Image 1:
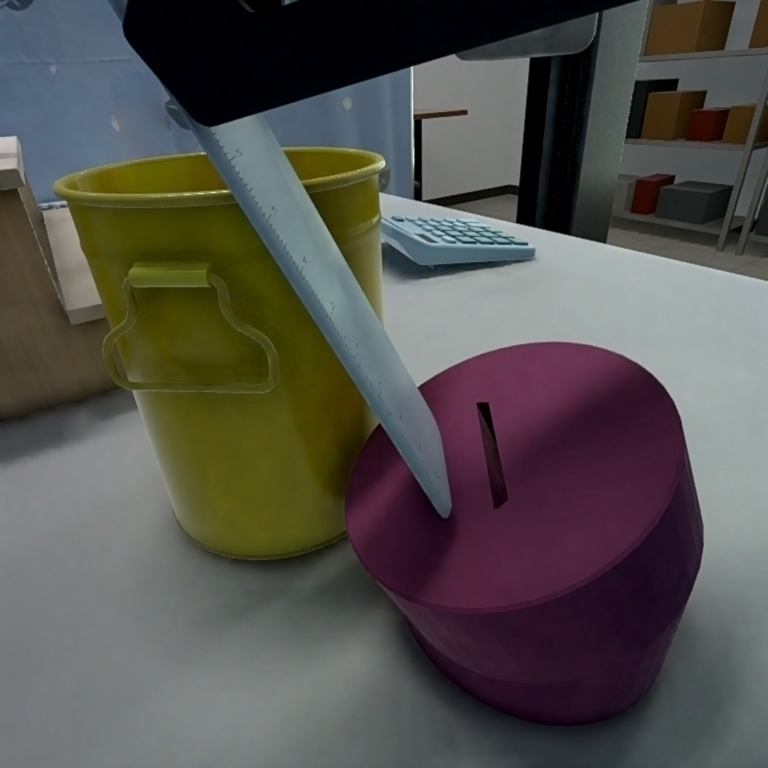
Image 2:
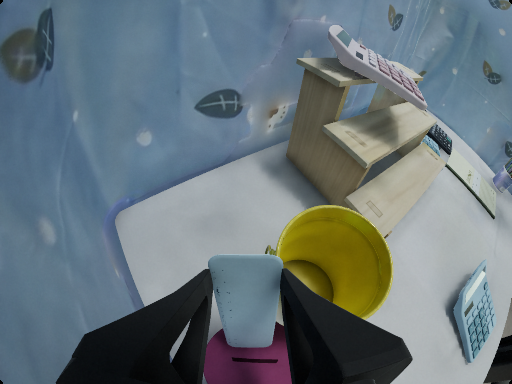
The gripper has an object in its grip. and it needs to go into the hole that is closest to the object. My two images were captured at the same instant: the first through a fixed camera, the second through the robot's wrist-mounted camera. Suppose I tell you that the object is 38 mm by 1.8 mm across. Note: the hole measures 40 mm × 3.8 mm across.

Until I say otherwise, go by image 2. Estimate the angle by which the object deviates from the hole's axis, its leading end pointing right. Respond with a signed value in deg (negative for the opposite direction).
-1
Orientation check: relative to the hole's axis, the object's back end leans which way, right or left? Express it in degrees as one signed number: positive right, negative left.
1
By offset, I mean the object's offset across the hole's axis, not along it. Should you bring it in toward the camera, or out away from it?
In toward the camera
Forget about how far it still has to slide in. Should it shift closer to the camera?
Yes
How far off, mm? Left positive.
2.8 mm
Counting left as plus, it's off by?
2.8 mm
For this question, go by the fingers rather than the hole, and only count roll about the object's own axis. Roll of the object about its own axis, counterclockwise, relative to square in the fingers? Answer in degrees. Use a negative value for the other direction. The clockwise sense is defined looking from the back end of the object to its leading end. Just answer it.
-1
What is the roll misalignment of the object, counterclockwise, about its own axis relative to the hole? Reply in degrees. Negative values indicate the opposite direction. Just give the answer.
4
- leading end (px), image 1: (445,473)
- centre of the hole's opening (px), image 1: (490,448)
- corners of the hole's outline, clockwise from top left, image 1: (476,403), (488,399), (509,505), (494,509)
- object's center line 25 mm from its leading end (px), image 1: (405,406)
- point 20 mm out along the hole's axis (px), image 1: (463,394)
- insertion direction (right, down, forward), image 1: [0.45, 0.73, 0.52]
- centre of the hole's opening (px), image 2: (254,360)
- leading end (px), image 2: (249,347)
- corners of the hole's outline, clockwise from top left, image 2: (231,357), (278,359), (278,363), (230,361)
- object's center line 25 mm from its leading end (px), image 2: (249,336)
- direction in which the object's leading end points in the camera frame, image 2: [0.00, 0.88, 0.48]
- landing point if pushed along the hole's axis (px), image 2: (249,347)
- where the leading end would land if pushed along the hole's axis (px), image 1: (446,475)
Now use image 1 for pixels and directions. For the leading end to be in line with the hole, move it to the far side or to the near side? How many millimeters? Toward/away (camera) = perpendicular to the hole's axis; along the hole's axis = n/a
far side, 1.2 mm
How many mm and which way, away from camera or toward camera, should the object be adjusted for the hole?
1.2 mm away from the camera.
